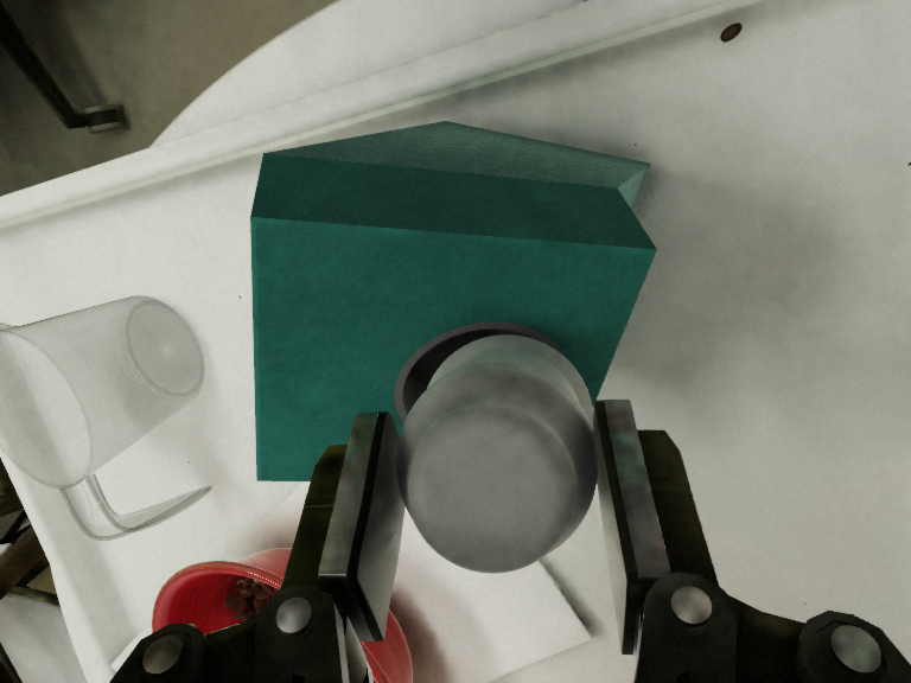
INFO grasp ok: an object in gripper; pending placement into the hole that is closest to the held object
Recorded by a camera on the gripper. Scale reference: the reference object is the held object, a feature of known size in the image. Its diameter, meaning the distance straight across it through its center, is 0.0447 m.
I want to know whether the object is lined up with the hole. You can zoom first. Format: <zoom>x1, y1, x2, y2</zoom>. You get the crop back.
<zoom>290, 120, 850, 680</zoom>
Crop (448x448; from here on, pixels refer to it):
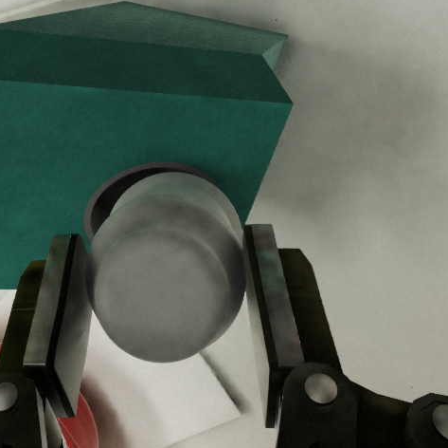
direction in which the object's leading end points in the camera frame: [0.12, -0.06, 0.99]
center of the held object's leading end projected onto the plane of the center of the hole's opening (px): [164, 205]

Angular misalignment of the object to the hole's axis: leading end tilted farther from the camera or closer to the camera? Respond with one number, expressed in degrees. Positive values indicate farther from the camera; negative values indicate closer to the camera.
+38
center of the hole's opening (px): [154, 217]

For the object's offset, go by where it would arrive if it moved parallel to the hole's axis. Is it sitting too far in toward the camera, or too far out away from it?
Too far in toward the camera

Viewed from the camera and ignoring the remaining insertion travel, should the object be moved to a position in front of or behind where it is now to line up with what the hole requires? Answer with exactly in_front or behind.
behind

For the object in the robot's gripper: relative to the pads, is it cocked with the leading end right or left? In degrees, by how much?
0 degrees
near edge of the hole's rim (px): [142, 169]
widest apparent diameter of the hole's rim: 128 px
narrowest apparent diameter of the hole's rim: 91 px
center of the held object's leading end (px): [173, 239]

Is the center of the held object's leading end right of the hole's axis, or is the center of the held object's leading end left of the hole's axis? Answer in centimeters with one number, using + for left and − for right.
-0.46
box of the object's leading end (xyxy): [106, 172, 241, 306]
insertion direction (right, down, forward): [-0.12, -0.64, 0.76]
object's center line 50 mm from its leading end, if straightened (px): [208, 379]
